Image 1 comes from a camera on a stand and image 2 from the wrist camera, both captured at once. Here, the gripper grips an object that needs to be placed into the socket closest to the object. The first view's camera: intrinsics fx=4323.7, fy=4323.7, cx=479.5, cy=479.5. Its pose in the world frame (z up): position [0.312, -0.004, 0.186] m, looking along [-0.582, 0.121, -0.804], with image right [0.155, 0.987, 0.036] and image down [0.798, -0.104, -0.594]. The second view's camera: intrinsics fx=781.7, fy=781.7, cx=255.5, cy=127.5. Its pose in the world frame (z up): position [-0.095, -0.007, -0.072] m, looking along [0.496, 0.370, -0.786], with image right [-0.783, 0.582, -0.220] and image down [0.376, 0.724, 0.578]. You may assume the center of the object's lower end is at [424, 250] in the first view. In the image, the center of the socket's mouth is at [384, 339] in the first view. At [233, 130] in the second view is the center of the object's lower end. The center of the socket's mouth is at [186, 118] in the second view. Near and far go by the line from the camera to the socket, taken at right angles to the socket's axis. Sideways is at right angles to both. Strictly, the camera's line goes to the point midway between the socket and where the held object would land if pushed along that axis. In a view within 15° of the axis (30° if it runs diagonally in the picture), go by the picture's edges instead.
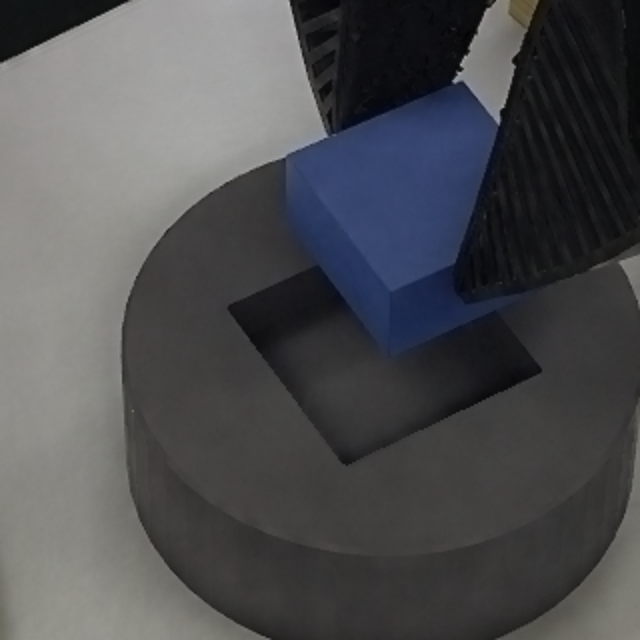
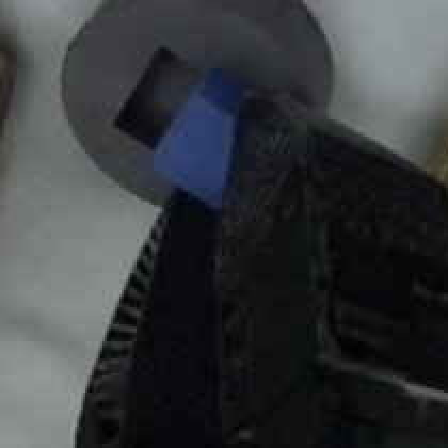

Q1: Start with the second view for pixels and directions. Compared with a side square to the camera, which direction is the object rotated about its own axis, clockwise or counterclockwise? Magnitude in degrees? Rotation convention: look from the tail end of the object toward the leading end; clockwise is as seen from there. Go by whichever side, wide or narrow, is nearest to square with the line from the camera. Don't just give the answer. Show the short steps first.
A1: Across its leading end, its midline runs from [186, 101] to [278, 158]
Square to the camera, that would run from [182, 109] to [283, 150]
So it's rolled about 13° clockwise
So: 13° clockwise
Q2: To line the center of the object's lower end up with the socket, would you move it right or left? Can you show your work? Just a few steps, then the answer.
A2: Leading end at [233, 130], socket at [186, 118]
Gap along the axis ≈ 3.2 mm
Pushed straight in, it lands at [236, 121]
Its miss has a component of 46.9 px right
Scale that way ≈ 4.46 px/mm
Offset = 46.9 / 4.46 = 10.5 mm
So: left
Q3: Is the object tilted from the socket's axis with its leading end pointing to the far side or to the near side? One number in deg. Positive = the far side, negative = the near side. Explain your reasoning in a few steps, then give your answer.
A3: If it were straight, the object would be seen about 39° from end-on
It's seen about 38° from end-on
Its tail end leans 39 - 38 = 1° to the near side, so its leading end points to the far side
So: 1
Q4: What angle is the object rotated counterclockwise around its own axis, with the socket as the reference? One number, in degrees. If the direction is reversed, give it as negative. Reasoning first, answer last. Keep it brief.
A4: Across its leading end, its midline runs from [186, 101] to [278, 158]
Matched to the socket, that would run from [186, 101] to [279, 157]
So it's rolled about 1° clockwise
So: -1
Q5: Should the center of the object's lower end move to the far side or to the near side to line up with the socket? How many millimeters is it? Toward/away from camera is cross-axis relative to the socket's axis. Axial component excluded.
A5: 5.2 mm to the far side
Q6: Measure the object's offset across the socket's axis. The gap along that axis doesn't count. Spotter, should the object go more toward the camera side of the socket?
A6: No
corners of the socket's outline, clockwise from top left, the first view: [225, 306], [422, 217], [543, 371], [344, 466]
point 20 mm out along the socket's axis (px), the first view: [387, 228]
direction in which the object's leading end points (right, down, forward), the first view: [-0.03, 0.61, 0.79]
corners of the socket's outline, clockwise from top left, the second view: [160, 45], [266, 111], [210, 183], [112, 125]
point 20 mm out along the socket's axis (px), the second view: [158, 173]
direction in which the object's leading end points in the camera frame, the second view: [0.20, -0.57, 0.80]
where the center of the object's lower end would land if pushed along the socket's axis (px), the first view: [424, 268]
